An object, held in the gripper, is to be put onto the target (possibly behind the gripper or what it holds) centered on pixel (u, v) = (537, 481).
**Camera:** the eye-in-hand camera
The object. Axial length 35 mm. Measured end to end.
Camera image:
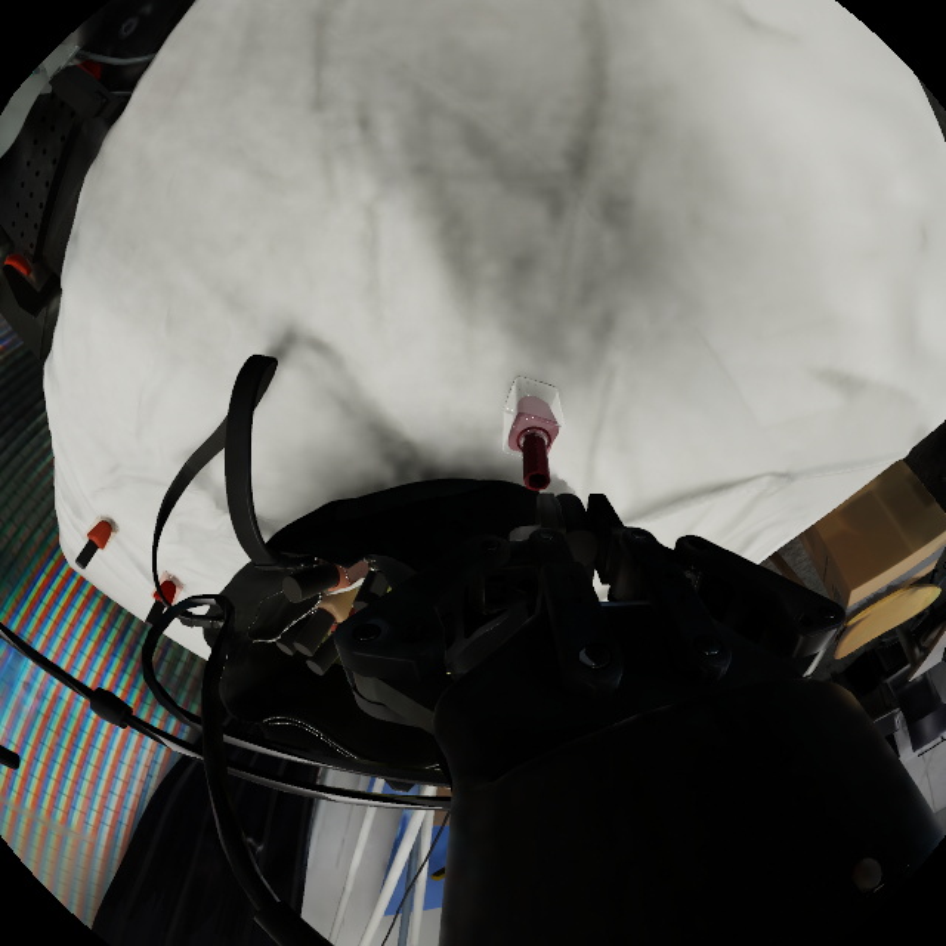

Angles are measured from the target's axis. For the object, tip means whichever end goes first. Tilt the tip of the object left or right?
Right

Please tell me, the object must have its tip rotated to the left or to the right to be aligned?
To the right.

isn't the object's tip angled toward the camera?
no

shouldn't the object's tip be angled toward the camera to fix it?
yes

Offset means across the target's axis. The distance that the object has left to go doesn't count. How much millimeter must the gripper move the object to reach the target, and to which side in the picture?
11.3 mm to the left

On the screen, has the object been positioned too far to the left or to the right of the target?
It has been positioned too far to the right.

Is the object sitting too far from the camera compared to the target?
Yes

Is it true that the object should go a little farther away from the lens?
No
